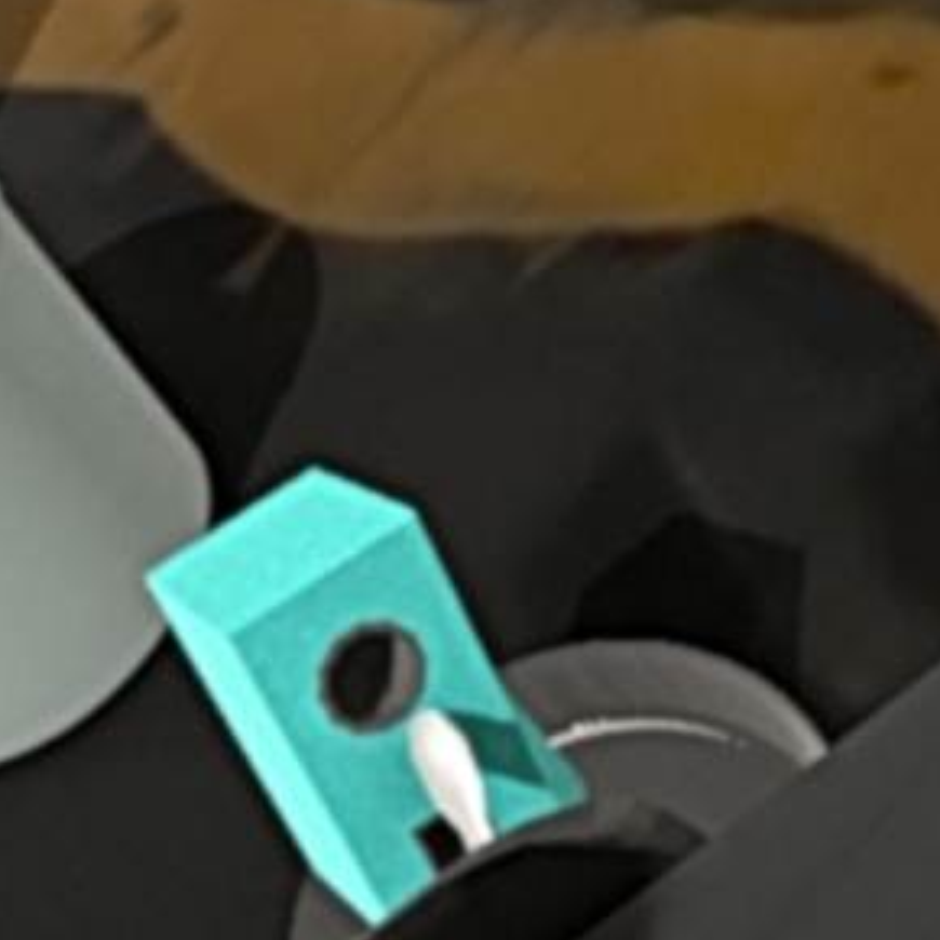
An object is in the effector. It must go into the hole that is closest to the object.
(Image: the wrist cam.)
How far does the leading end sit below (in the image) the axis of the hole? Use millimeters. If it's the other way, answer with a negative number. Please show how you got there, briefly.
Leading end at (424, 719), hole at (372, 678)
Gap along the axis ≈ 0.5 mm
Pushed straight in, it lands at (422, 717)
Its miss has a component of 47.4 px toward the bottom of the picture
Scale that way ≈ 10.67 px/mm
Offset = 47.4 / 10.67 = 4.4 mm
Final answer: 4.4
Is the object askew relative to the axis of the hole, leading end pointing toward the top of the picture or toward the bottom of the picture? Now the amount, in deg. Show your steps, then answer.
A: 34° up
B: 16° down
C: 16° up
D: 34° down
Leading end at (424, 719)
10 mm back along its center line: (454, 783)
If it were straight, that would be at (474, 752)
The difference has a component of 30.3 px toward the bottom of the picture
At about 11.0 px/mm, that's 30.3 / 11.0 = 2.8 mm
Its rear end leans asin(2.8 / 10) = 16° that way, so its leading end points toward the top of the picture
Final answer: C
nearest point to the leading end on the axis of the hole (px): (375, 679)
